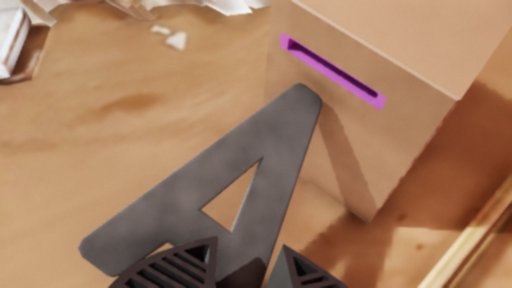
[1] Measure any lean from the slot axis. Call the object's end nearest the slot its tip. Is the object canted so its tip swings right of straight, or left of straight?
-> Left

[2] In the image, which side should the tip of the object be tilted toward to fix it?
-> Right

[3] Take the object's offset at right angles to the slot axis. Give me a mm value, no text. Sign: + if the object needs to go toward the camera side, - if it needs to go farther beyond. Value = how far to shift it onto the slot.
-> 9.1

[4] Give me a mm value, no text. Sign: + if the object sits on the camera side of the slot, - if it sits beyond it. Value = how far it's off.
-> -9.1

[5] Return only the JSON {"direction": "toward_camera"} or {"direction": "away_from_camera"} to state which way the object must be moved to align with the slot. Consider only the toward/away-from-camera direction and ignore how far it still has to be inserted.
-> {"direction": "toward_camera"}

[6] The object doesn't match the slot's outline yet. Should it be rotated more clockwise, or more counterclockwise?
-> It should be rotated more counterclockwise.

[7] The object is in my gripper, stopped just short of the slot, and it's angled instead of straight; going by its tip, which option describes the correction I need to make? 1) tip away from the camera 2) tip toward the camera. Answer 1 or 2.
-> 1
